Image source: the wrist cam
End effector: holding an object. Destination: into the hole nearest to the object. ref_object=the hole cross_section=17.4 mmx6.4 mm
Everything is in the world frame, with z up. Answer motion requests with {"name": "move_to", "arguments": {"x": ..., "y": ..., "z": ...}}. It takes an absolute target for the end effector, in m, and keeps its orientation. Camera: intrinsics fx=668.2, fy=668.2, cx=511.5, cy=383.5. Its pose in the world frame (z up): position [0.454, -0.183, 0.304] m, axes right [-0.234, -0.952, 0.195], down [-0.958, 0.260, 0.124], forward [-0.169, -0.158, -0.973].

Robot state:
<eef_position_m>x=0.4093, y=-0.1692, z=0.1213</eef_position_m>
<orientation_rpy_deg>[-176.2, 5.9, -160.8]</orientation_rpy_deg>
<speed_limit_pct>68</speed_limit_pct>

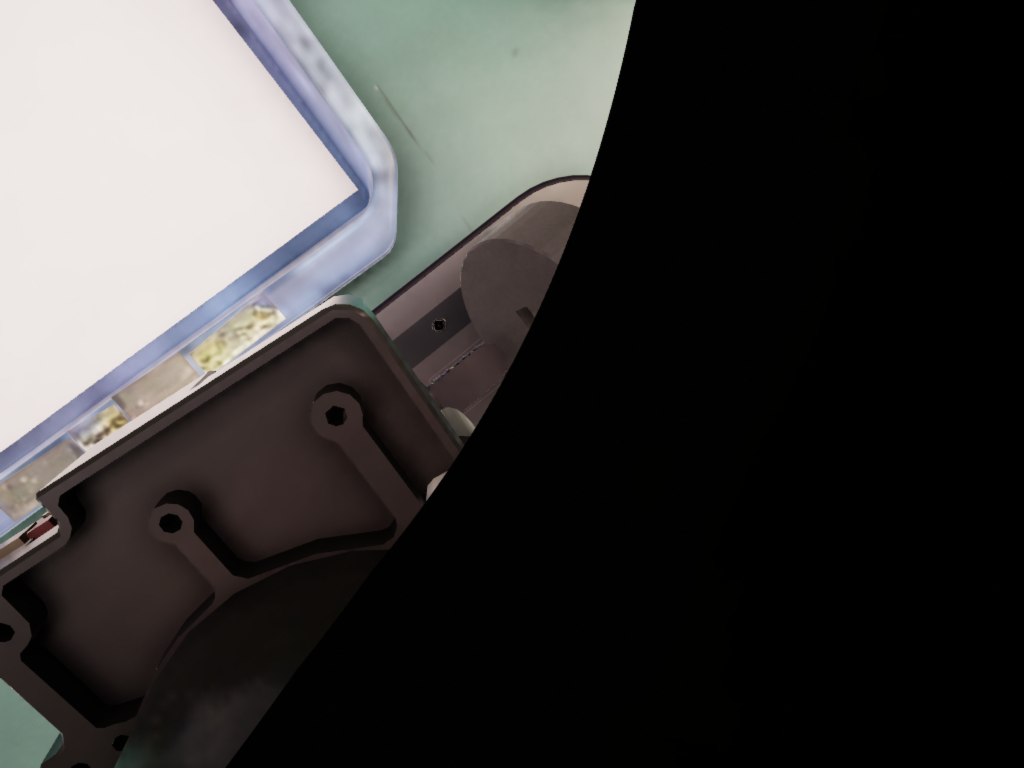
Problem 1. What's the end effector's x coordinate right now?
0.4093 m
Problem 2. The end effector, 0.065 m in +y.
{"name": "move_to", "arguments": {"x": 0.4093, "y": -0.1042, "z": 0.1213}}
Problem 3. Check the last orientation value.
[-176.2, 5.9, -160.8]
